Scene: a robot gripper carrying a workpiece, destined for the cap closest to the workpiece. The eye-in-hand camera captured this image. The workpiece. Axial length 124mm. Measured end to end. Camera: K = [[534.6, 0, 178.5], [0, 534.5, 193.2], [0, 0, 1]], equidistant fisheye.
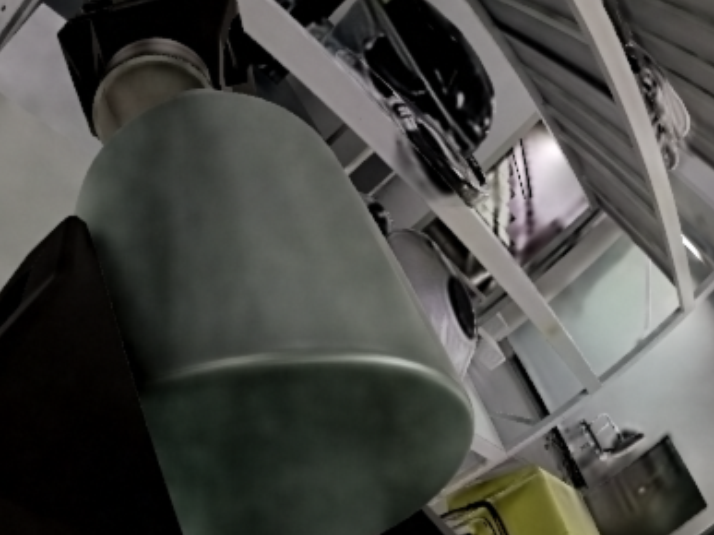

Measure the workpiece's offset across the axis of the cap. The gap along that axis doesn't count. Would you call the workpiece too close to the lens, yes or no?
Yes
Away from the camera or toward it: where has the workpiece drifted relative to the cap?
Toward it
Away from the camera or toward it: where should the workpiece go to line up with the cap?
Away from it
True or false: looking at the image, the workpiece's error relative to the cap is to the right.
True
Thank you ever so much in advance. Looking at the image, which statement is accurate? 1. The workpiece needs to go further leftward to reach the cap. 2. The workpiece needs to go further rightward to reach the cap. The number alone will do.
1
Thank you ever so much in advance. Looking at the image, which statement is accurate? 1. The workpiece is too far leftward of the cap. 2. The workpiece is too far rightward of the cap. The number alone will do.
2
